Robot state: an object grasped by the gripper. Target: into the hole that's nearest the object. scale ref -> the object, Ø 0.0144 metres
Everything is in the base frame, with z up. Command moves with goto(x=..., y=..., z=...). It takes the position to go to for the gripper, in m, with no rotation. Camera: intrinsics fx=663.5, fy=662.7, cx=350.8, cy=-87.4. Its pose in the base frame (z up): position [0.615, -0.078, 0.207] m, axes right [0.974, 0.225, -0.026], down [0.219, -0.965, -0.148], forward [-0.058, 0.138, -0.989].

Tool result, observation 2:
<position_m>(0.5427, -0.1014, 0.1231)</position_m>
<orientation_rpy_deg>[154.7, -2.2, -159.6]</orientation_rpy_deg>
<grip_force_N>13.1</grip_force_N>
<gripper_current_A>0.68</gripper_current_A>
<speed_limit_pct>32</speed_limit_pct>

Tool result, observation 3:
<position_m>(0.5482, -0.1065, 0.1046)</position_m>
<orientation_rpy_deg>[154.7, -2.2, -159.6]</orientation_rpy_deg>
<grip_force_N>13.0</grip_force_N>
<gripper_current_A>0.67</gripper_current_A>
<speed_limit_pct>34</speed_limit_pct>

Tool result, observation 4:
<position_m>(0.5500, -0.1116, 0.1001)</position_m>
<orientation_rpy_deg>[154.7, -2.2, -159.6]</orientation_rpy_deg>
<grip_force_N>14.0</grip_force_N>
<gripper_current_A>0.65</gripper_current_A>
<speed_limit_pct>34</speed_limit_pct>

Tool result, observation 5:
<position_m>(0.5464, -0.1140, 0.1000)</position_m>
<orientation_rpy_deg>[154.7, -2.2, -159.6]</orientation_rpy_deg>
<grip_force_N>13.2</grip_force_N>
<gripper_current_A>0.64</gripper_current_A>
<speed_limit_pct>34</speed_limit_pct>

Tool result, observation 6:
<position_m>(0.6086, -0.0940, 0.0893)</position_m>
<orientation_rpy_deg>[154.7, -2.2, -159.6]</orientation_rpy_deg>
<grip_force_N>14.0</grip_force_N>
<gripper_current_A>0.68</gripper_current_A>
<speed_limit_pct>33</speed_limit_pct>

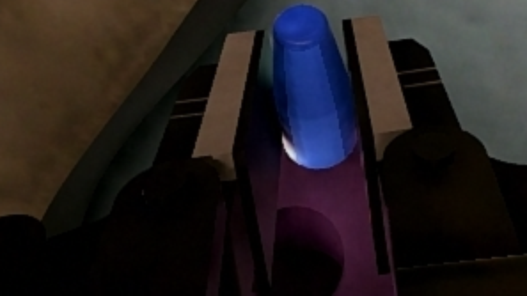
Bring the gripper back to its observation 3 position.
goto(x=0.5482, y=-0.1065, z=0.1046)
